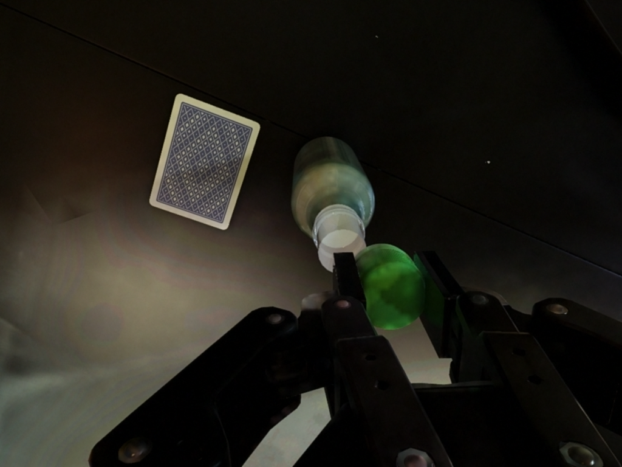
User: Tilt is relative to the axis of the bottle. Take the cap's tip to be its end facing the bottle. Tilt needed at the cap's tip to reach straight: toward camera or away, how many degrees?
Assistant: Toward, 6.6°

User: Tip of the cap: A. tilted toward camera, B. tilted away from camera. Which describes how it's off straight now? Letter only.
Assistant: B

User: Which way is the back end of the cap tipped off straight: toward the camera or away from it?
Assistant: The back end is tipped toward the camera.

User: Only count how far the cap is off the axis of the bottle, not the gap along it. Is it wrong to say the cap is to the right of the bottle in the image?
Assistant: No

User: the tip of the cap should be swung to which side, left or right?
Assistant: right

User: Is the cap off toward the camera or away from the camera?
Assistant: away from the camera

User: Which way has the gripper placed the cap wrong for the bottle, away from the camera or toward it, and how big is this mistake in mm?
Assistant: Away from the camera, 3.8 mm.
